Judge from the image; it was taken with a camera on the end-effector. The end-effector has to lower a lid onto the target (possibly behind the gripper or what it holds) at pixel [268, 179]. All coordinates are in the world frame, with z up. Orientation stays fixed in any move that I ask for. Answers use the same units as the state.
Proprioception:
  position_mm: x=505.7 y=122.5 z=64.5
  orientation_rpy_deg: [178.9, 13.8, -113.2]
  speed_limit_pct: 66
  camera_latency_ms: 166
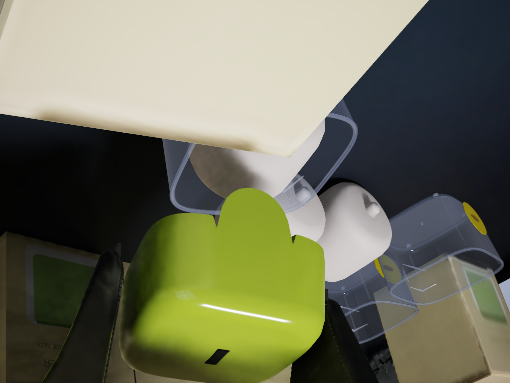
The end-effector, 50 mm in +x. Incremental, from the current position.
x=50.0 y=0.0 z=0.0
